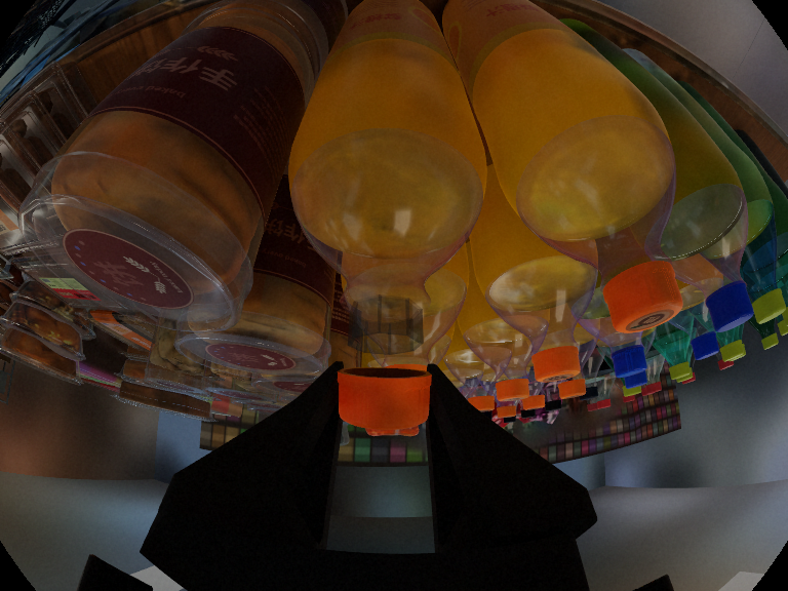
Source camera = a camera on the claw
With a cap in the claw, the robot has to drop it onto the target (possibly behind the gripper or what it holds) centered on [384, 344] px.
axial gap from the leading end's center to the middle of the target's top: 9.6 mm
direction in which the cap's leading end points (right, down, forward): [0.03, -0.99, 0.13]
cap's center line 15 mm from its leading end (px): [383, 415]
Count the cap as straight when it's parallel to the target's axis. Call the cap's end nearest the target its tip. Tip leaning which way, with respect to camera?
Toward the camera.
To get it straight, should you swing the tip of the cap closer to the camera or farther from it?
farther
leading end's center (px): [384, 372]
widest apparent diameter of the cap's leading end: 95 px
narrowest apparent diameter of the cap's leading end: 11 px
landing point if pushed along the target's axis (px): [385, 344]
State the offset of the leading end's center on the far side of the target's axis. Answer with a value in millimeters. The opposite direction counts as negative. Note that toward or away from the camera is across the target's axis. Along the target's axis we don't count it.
+0.3
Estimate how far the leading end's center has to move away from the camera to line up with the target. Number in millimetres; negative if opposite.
-0.3
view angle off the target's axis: 72 deg
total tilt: 19 deg
